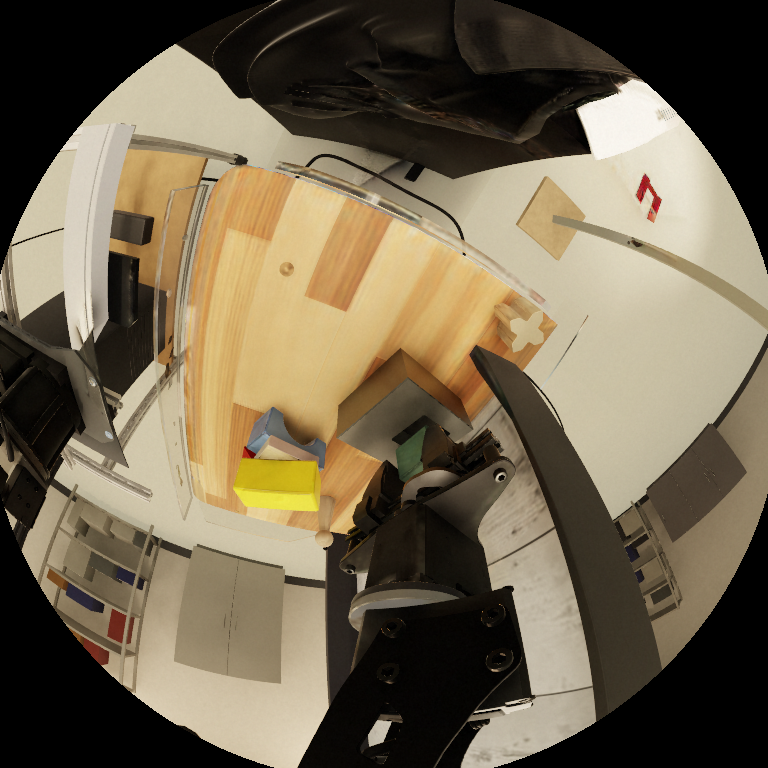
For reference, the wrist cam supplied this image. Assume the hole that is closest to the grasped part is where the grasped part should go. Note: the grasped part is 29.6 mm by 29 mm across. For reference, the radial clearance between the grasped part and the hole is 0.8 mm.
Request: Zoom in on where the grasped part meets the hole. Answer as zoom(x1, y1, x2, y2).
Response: zoom(370, 370, 470, 470)
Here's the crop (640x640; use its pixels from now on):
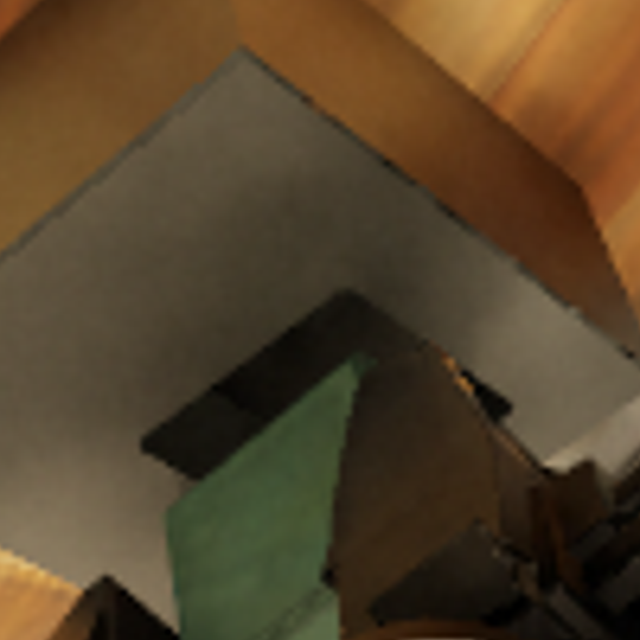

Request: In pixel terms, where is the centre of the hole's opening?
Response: (329, 427)

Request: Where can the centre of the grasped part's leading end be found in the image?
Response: (343, 497)

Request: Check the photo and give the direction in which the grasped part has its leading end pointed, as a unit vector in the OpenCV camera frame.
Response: [-0.06, -0.43, 0.90]

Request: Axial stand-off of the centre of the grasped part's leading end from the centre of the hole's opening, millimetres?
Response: 6.3 mm

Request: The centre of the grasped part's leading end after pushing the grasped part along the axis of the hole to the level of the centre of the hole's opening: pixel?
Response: (333, 454)

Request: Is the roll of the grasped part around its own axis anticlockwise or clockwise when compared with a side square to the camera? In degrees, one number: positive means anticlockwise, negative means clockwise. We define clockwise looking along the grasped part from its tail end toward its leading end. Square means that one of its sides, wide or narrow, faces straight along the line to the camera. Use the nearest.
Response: 29

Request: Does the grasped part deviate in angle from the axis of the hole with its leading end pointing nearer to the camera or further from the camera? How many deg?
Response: Further, 12 deg

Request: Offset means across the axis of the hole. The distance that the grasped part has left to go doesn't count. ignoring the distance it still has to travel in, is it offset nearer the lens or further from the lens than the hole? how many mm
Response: further from the lens, 4.8 mm
